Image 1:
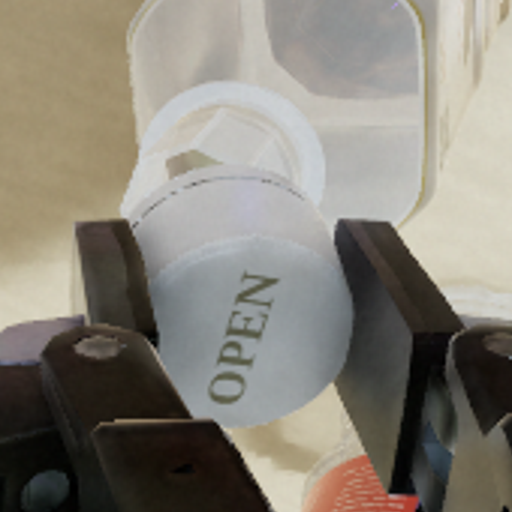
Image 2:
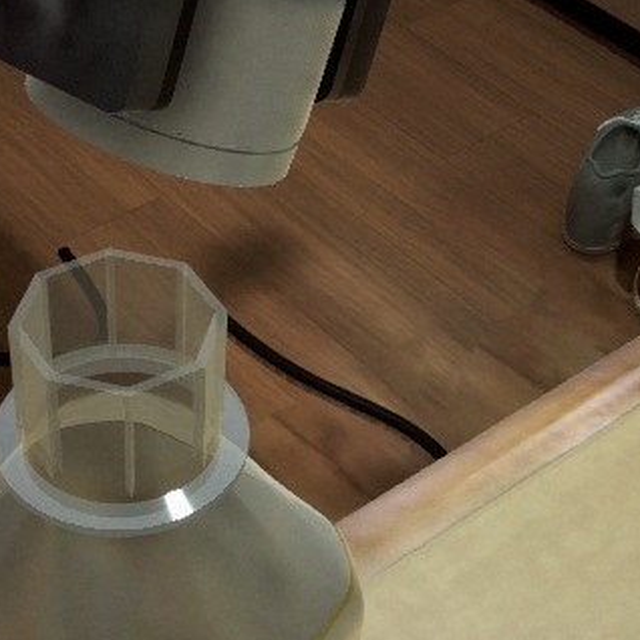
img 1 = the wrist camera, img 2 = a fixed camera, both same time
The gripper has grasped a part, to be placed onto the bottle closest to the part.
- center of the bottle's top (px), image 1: [195, 216]
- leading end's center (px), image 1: [219, 263]
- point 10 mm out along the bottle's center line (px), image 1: [176, 240]
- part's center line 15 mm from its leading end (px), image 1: [235, 315]
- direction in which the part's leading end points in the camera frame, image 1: [0.02, -0.53, 0.84]
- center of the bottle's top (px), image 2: [118, 318]
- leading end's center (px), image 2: [158, 125]
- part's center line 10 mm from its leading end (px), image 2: [186, 42]
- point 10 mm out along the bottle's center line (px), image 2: [117, 253]
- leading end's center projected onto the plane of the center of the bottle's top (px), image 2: [158, 268]
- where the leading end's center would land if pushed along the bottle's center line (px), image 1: [256, 209]
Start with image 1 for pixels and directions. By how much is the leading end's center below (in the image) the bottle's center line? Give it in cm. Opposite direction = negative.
-0.3
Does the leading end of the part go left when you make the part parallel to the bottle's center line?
no
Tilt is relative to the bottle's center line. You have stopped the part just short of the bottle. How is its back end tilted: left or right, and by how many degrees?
Right, 24.2°
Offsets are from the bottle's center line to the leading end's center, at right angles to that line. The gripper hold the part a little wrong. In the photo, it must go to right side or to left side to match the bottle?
Left side
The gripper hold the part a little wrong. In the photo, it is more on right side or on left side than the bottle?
Right side
